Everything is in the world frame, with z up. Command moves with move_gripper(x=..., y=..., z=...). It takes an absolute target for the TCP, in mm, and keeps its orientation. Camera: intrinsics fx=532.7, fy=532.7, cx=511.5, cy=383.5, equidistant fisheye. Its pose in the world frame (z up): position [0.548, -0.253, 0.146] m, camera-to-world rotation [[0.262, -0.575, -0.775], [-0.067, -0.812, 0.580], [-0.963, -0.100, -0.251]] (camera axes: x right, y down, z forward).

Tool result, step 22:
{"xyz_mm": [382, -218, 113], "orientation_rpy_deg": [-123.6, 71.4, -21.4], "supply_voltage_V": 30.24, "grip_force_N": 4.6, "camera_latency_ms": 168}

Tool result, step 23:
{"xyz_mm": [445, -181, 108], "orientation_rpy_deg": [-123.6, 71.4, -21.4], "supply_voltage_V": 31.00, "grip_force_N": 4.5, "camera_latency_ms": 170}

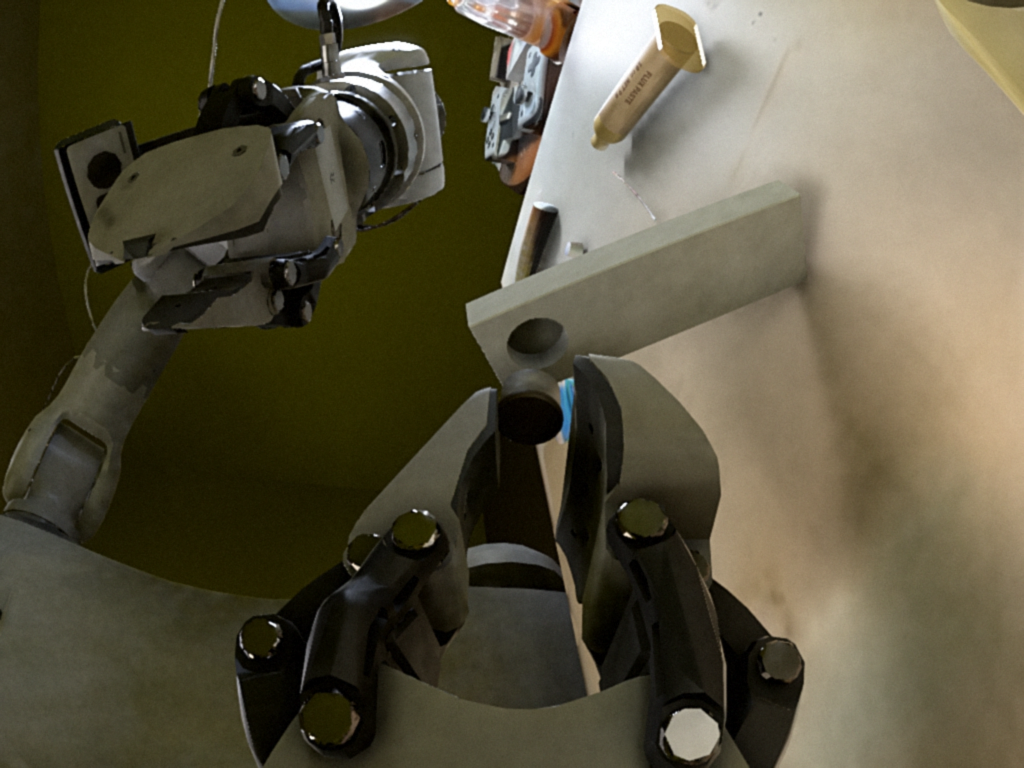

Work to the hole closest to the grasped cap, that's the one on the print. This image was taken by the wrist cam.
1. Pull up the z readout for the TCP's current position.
108
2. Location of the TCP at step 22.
[382, -218, 113]
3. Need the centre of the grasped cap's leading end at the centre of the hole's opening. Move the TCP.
move_gripper(x=452, y=-170, z=107)
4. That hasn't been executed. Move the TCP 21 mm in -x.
move_gripper(x=424, y=-181, z=108)
